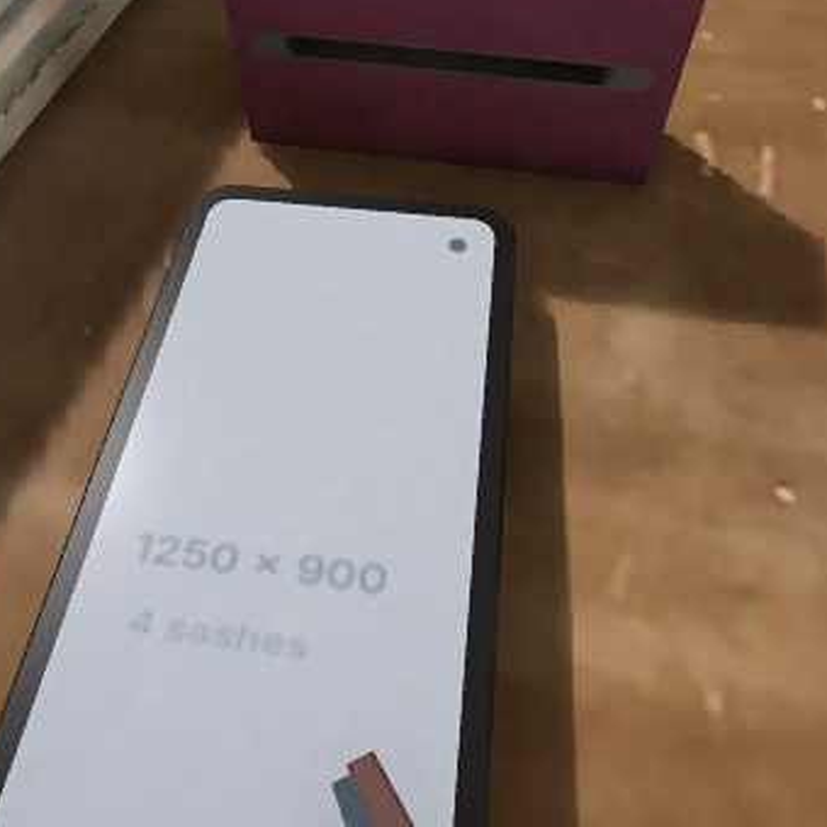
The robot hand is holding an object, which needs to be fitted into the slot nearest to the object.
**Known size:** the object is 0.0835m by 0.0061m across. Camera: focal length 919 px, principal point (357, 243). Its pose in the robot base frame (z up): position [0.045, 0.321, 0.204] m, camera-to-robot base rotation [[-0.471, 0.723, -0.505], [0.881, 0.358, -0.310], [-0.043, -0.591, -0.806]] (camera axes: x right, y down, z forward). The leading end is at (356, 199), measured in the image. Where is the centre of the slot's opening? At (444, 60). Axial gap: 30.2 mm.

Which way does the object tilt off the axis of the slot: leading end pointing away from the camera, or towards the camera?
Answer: Away
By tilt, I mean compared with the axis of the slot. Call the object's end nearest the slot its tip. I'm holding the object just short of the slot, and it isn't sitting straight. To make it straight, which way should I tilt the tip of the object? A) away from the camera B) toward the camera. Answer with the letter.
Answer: B
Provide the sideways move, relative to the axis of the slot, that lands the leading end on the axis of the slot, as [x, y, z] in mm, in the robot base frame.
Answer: [-5.5, 17.5, 23.2]
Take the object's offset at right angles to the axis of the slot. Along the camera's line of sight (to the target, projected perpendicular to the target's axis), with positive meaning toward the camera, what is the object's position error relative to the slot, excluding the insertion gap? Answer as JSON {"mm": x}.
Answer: {"mm": -25.8}
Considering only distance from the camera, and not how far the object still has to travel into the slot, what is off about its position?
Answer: It is too far from the camera
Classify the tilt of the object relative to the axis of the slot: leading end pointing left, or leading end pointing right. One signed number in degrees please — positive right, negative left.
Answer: -1
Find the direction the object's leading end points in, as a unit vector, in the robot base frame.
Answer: [-0.94, -0.34, -0.10]
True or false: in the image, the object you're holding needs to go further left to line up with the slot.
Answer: False
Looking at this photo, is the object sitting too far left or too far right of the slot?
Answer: It's sitting too far left.
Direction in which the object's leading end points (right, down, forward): [0.15, -0.74, 0.65]
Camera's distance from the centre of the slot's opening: 24.2 cm
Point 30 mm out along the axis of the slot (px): (428, 146)
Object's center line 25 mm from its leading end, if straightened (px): (337, 277)
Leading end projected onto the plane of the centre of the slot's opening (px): (376, 116)
